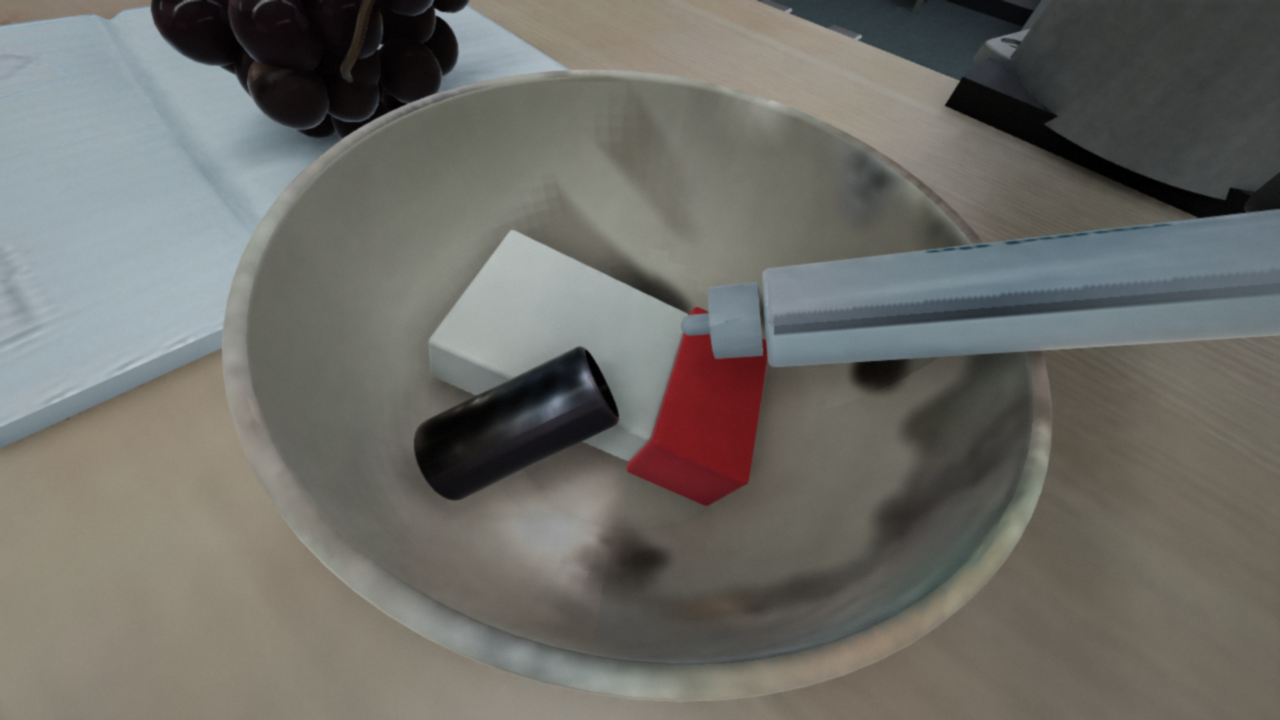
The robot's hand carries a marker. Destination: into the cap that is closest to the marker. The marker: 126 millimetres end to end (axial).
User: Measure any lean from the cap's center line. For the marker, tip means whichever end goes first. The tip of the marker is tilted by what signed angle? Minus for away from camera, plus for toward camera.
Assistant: -15°

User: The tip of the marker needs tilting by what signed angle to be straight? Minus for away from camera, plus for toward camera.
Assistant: +15°

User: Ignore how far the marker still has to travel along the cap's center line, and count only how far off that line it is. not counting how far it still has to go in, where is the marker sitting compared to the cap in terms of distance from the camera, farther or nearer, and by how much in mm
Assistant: nearer, 4.1 mm

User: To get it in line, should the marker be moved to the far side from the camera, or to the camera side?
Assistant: To the far side from the camera, 4.1 mm.

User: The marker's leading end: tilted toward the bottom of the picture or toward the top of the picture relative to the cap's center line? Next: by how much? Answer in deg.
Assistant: 21 degrees up

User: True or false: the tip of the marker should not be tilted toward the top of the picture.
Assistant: True
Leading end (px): (680, 326)
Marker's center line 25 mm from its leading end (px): (849, 310)
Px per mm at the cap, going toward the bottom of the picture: 5.9
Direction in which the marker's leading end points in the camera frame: [-0.96, 0.07, 0.26]
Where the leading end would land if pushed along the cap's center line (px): (591, 369)
